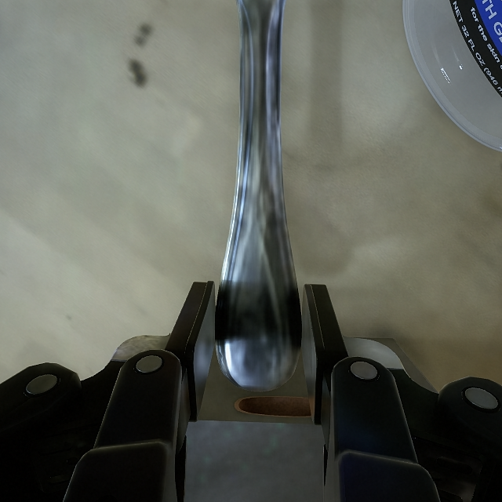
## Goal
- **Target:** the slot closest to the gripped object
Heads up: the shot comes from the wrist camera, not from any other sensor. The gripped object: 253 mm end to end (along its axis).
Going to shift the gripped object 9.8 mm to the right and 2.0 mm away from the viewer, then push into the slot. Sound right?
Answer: Not yet. Swing the gripped object's tail end 3° toward the viewer, pivoting on its leading end. Then make that move, and guide it straight in.
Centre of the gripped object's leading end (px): [256, 390]
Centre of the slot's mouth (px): [286, 406]
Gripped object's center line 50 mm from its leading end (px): [259, 240]
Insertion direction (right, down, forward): [0.00, 0.98, 0.17]
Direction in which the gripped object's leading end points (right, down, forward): [-0.01, 0.99, 0.13]
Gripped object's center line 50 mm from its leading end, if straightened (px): [257, 241]
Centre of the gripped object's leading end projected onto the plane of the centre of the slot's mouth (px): [256, 408]
